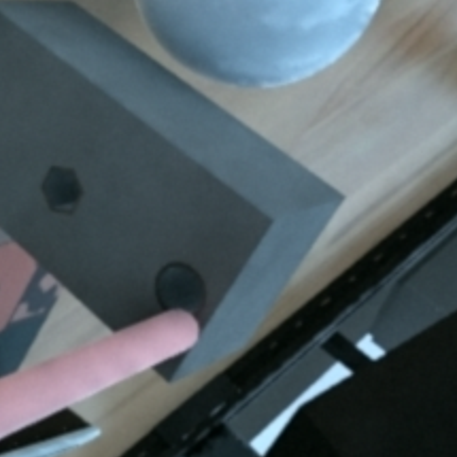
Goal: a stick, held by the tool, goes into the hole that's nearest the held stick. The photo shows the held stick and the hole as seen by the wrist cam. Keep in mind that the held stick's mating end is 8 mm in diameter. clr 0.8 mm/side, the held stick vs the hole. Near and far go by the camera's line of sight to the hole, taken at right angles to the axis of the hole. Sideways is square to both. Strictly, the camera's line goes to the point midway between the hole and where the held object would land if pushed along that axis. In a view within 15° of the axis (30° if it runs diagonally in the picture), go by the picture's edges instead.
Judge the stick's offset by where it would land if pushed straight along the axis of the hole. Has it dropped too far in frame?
Yes
